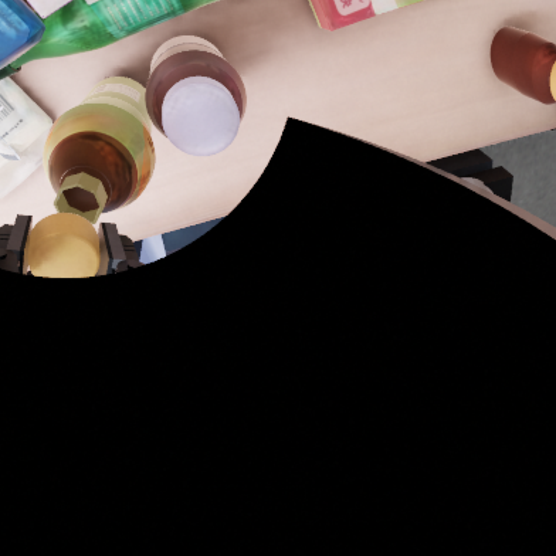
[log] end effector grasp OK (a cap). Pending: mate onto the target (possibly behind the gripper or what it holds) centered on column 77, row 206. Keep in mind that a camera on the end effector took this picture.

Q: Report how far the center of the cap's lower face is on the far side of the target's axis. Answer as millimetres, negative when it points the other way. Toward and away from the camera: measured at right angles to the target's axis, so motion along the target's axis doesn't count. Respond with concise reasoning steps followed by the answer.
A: Leading end at (64, 240), target at (77, 206)
Gap along the axis ≈ 27.8 mm
Pushed straight on, it lands at (77, 209)
Its miss has a component of 2.7 px to the far side
Scale that way ≈ 1.67 px/mm
Offset = 2.7 / 1.67 = 1.6 mm
Answer: +1.6
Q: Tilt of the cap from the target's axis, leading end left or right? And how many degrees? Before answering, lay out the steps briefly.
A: Leading end at (64, 240)
10 mm back along its center line: (63, 254)
If it were straight, that would be at (58, 254)
The difference has a component of 5.1 px right
At about 2.34 px/mm, that's 5.1 / 2.34 = 2.2 mm
Its back end leans asin(2.2 / 10) = 13° that way, so its leading end points left
Answer: 13 deg left
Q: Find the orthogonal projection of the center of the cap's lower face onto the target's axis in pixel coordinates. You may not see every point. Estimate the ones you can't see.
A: (64, 237)
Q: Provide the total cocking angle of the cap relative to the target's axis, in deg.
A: 13
